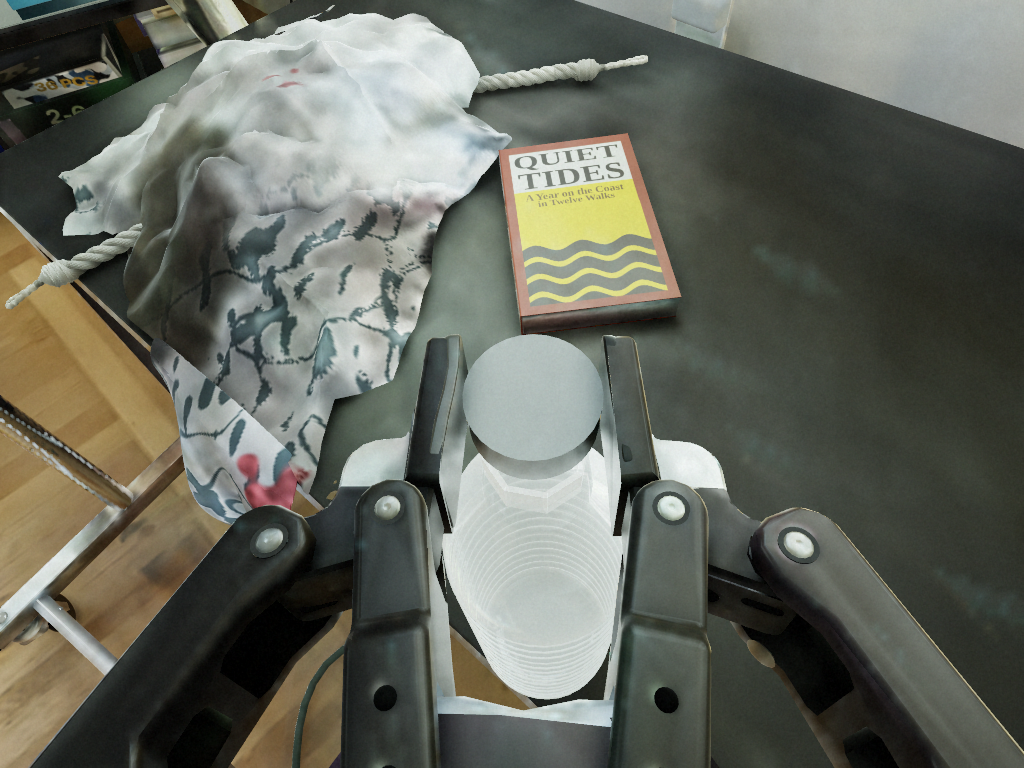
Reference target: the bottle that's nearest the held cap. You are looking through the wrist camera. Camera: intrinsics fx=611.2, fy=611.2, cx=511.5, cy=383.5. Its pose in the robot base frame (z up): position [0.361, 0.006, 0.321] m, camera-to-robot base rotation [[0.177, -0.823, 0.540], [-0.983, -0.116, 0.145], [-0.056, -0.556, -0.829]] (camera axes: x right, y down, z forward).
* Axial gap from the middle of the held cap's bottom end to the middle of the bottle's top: 4.4 mm
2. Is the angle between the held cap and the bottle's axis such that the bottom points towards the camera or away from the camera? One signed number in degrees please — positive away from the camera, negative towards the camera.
7
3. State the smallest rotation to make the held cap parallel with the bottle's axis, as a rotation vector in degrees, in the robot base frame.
[-1, 6, 0]
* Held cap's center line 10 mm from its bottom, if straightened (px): (532, 393)
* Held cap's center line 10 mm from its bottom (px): (532, 398)
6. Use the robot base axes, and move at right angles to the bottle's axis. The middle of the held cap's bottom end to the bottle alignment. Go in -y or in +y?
-y
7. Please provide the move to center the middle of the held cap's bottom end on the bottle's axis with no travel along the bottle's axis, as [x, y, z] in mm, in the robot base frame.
[-5.5, -1.1, 0.0]
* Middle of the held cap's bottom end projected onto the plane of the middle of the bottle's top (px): (534, 427)
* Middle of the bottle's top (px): (535, 448)
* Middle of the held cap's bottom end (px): (533, 417)
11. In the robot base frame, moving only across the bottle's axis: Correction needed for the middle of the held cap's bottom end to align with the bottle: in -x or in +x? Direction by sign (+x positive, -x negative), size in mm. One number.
-5.5
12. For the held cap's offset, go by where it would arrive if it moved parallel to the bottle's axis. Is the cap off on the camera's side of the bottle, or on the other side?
the other side
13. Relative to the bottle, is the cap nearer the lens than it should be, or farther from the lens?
Farther
